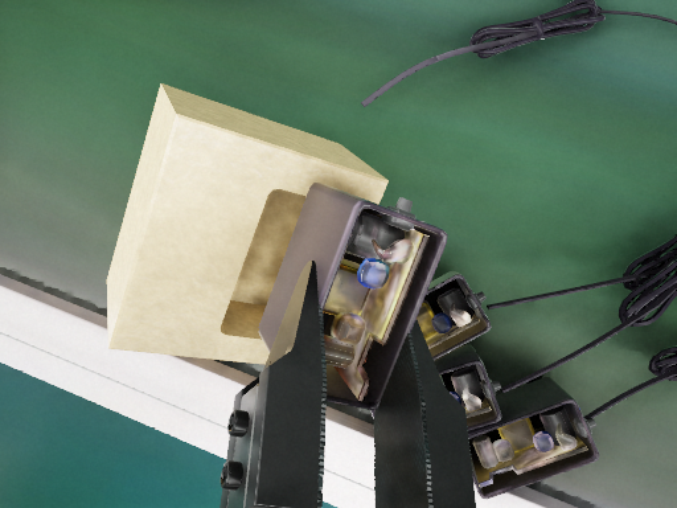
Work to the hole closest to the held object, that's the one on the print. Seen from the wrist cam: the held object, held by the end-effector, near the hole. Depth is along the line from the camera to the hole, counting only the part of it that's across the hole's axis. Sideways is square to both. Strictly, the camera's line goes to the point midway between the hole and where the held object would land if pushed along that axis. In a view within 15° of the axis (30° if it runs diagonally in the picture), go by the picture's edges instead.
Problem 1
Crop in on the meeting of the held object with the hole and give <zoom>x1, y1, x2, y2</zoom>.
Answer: <zoom>120, 50, 490, 420</zoom>
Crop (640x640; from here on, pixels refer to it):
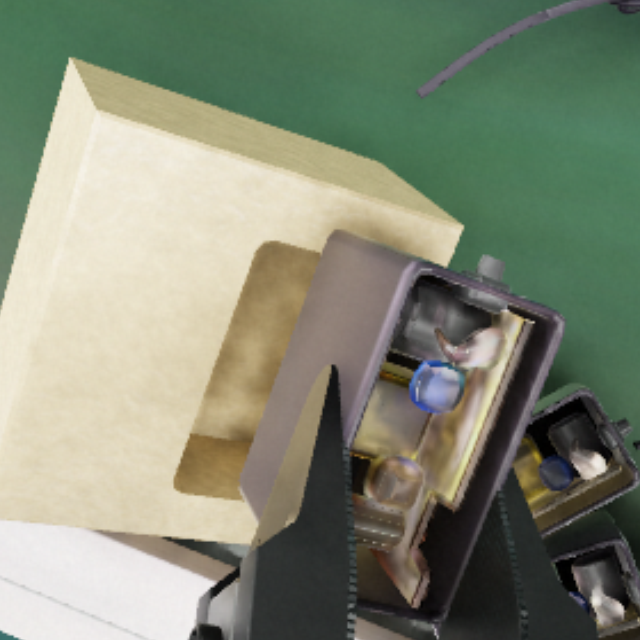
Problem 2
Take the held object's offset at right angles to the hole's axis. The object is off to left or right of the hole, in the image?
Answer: Right
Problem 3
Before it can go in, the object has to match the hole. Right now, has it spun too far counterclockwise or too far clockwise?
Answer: clockwise
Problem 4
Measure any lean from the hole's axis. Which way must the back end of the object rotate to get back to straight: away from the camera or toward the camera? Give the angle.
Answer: Away from the camera, 13°
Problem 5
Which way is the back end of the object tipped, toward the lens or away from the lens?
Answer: Toward the lens
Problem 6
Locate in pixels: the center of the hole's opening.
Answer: (284, 384)
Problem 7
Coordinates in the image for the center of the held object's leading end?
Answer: (347, 379)
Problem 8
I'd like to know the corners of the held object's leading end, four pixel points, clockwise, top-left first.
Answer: (329, 222), (459, 272), (363, 521), (232, 489)
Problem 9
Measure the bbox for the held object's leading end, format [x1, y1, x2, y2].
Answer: [232, 222, 459, 521]
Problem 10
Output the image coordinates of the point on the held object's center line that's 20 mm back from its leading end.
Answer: (385, 412)
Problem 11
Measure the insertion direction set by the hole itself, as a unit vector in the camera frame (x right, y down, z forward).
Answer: [-0.36, -0.44, 0.82]
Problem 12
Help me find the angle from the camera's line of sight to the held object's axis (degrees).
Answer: 23
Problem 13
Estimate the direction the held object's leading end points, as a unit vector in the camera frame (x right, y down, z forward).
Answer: [-0.33, -0.23, 0.92]
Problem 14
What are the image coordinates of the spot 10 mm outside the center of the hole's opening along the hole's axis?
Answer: (300, 411)
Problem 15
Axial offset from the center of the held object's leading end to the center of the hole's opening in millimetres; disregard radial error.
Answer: 8.6 mm
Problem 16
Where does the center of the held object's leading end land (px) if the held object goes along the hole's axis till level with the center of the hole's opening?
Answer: (331, 357)
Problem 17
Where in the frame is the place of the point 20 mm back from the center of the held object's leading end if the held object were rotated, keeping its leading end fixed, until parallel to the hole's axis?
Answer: (389, 437)
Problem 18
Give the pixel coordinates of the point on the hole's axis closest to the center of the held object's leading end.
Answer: (298, 407)
